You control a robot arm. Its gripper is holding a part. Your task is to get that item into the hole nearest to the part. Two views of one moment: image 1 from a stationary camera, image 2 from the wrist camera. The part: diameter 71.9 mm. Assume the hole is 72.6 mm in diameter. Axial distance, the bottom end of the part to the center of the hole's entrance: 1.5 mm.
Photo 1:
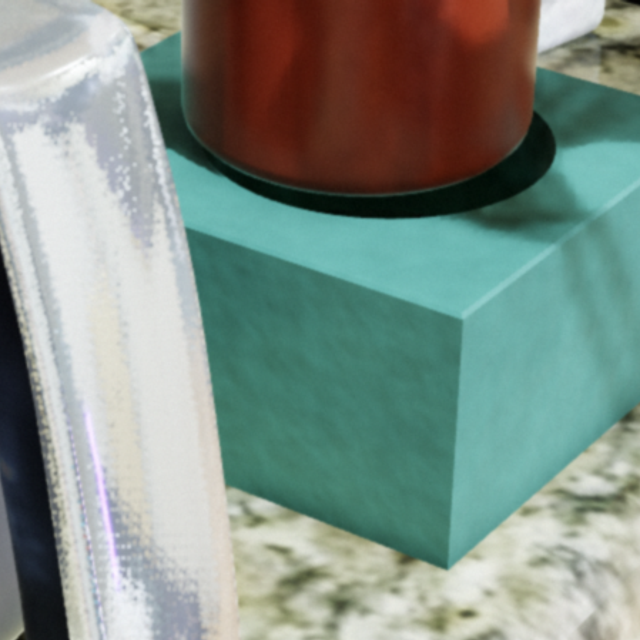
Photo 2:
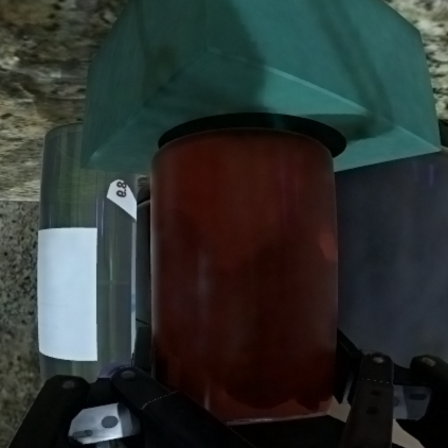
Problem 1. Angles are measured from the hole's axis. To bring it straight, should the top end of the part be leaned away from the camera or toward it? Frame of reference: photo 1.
Lean it 2 degrees away from the camera.
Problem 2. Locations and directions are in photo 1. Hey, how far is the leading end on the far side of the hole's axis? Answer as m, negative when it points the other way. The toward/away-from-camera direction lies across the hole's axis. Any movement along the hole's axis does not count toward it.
0.004
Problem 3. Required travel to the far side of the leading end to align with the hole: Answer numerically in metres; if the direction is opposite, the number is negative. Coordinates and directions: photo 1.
-0.004
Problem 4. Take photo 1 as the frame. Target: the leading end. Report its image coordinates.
(355, 122)
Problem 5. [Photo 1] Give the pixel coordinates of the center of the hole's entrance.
(377, 138)
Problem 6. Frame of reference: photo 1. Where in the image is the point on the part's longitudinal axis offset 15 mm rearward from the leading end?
(358, 56)
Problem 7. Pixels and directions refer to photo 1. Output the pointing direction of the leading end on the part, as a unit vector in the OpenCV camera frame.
[-0.01, 0.86, 0.52]
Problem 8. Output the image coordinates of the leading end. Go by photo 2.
(241, 154)
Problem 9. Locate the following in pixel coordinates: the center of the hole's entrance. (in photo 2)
(252, 148)
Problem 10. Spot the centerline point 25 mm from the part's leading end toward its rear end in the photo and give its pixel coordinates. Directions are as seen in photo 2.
(243, 216)
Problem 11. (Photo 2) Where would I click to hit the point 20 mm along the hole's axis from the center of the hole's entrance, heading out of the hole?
(253, 198)
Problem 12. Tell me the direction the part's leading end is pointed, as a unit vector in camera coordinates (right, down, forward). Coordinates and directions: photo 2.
[-0.01, -1.00, -0.02]
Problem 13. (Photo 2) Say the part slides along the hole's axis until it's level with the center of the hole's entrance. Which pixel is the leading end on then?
(241, 151)
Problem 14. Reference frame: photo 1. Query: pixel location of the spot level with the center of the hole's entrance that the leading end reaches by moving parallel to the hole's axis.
(355, 129)
